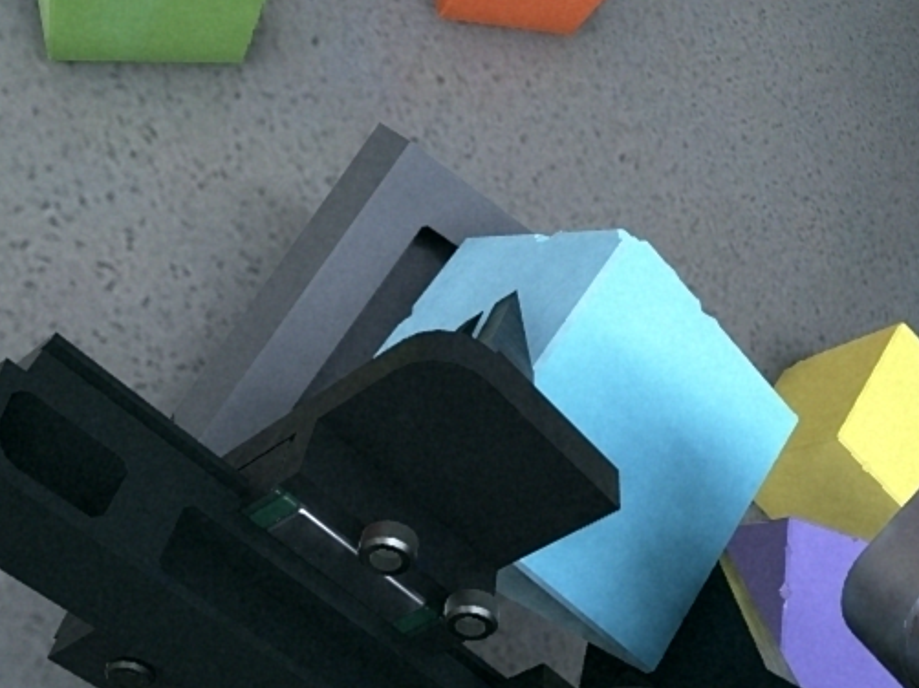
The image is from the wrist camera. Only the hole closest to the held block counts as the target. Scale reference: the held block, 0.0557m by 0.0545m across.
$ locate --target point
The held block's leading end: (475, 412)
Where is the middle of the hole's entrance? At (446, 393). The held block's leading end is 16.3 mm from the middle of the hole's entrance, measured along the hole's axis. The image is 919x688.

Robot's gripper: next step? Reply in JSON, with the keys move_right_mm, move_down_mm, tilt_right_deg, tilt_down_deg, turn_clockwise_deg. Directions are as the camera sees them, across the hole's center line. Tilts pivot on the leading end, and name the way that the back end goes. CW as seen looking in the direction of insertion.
{"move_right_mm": -1.5, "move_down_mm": 2.3, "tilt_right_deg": -12, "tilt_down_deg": 15, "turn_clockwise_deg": -11}
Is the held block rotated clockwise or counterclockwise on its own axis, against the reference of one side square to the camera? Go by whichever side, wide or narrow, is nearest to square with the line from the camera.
Clockwise
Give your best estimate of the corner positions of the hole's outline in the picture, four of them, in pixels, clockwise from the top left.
(424, 222), (606, 349), (466, 542), (266, 444)
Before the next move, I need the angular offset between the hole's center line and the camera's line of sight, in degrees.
30°
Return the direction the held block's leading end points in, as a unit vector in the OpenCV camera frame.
[-0.56, -0.04, 0.83]
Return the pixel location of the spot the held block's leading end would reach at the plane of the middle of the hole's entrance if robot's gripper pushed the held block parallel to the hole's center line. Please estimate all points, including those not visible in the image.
(452, 383)
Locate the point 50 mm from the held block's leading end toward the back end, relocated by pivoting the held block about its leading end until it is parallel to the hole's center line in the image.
(569, 530)
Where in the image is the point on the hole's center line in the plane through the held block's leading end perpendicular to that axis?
(469, 423)
